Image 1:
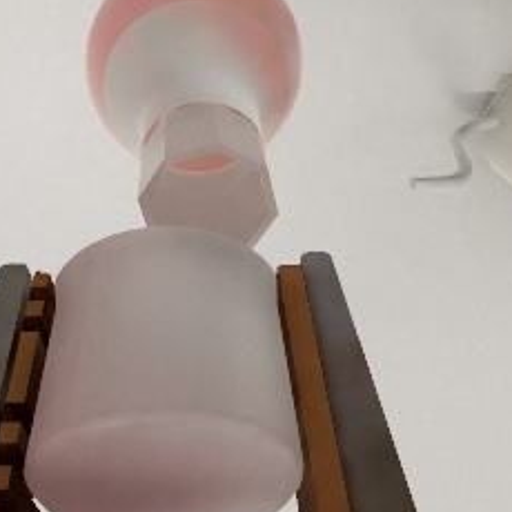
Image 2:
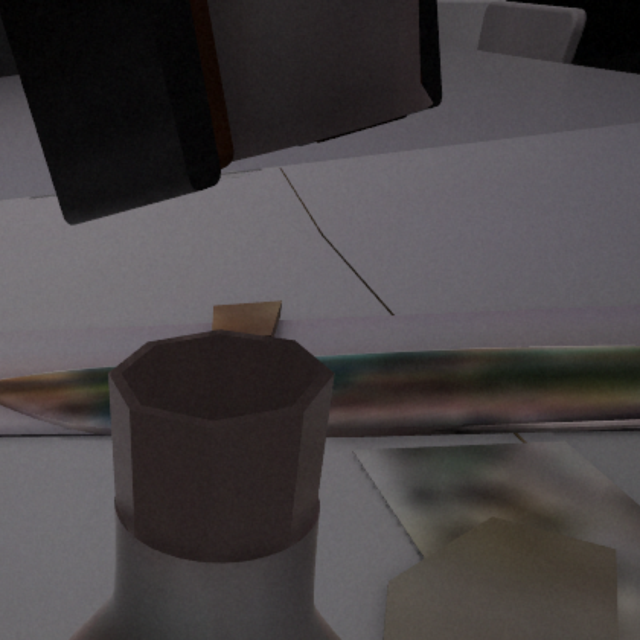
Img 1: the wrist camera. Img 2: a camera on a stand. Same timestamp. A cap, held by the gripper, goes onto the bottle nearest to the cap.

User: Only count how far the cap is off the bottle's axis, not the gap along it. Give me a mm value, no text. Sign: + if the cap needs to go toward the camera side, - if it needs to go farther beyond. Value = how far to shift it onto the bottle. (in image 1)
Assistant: 1.4

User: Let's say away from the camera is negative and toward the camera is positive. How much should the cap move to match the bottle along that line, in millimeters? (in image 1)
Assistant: +1.4 mm

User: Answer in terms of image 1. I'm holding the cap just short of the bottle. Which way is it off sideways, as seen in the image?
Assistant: Left.

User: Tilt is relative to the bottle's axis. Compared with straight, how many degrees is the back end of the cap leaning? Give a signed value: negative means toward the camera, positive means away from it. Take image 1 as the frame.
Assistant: +12°
